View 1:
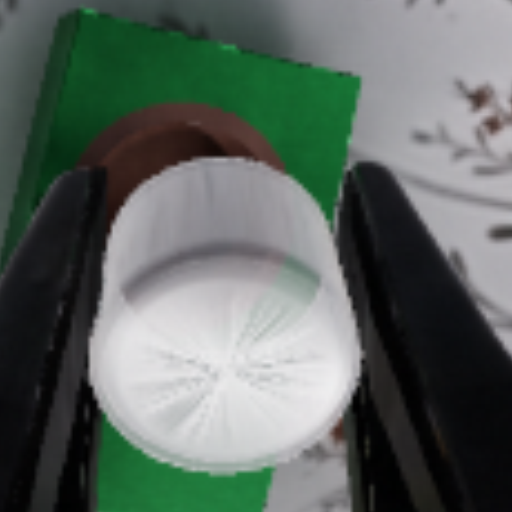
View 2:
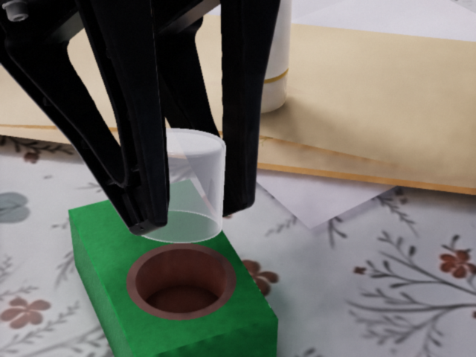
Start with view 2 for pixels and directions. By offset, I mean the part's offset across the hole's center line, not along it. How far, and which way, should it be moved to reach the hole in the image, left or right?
1.0 mm right
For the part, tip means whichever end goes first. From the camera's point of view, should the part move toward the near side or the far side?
Toward the near side.
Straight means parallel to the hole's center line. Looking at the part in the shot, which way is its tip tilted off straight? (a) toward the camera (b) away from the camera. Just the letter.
a
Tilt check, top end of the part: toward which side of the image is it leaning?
Right
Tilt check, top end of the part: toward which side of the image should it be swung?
Left
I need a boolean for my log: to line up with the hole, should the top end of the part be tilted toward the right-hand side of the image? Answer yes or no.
no
